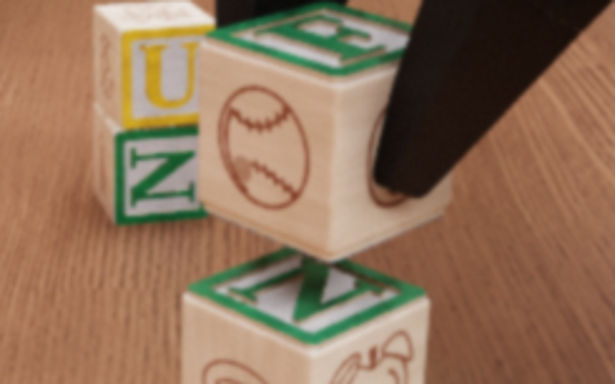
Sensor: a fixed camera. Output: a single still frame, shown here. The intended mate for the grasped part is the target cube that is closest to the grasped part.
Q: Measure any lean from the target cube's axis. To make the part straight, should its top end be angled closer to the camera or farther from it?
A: It should be angled farther from the camera.

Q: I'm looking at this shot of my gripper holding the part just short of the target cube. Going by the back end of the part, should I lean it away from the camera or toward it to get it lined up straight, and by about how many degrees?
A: Away from the camera, 2°

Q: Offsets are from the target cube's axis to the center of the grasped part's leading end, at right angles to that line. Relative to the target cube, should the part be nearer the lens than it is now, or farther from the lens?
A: Nearer

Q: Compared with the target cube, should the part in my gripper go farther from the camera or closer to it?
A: It should go closer to the camera.

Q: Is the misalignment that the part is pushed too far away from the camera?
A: Yes

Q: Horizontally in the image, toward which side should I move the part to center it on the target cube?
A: The left.

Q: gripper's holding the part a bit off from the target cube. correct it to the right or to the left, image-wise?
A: to the left

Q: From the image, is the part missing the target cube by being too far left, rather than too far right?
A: No
